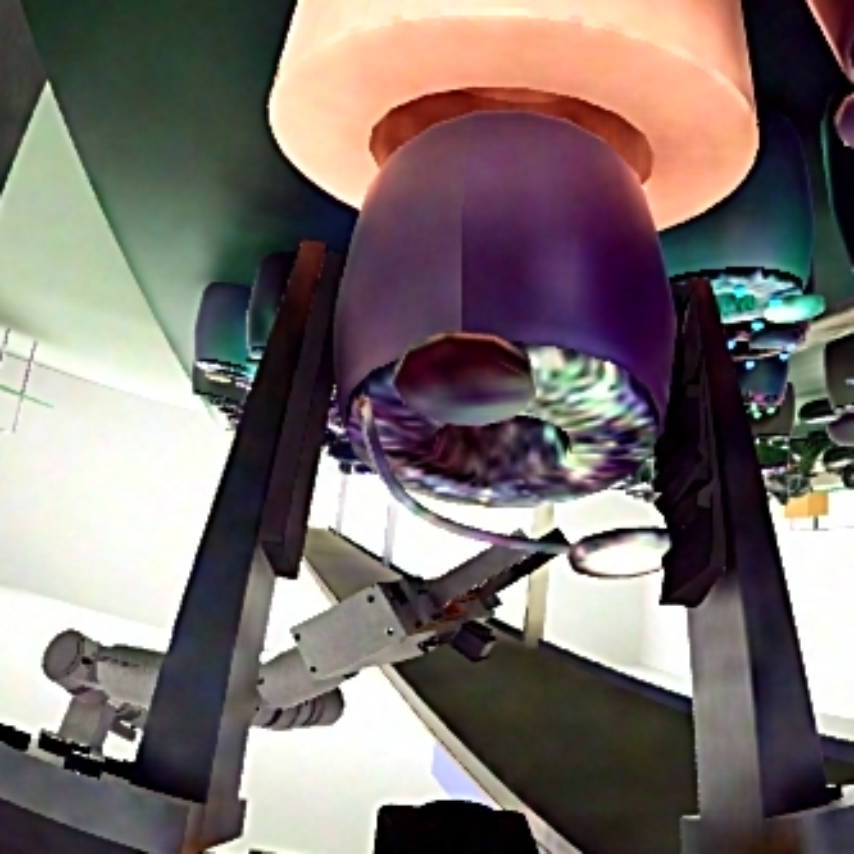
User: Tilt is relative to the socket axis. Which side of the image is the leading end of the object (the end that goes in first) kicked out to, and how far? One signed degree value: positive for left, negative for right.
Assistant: 2°
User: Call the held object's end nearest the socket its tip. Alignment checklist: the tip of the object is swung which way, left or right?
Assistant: left
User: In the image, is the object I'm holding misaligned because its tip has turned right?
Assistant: No
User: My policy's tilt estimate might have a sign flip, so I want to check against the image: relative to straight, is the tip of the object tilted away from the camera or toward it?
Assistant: The tip is tilted away from the camera.
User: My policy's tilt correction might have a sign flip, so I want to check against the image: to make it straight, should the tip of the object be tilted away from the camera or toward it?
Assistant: The tip should be tilted toward the camera.
